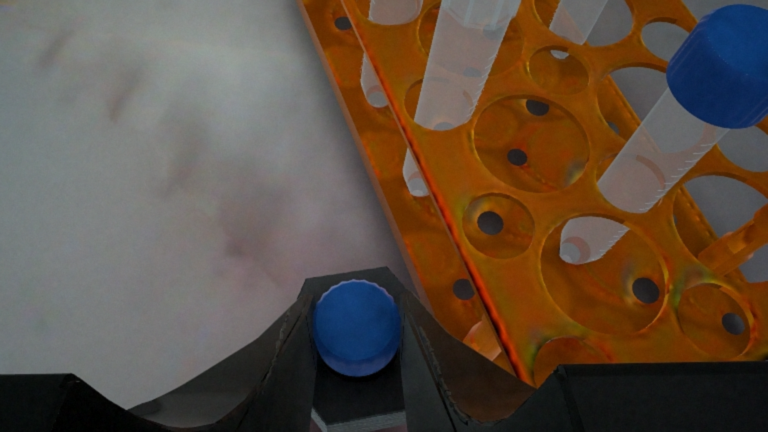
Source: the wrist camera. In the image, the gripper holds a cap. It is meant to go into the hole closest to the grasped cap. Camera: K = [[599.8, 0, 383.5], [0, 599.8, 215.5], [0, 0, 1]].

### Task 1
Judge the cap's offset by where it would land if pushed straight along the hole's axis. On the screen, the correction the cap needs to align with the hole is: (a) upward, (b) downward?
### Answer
(a) upward
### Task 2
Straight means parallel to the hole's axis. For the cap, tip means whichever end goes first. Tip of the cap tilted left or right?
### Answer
Right
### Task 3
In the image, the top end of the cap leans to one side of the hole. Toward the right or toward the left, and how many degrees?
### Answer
Toward the left, 3°
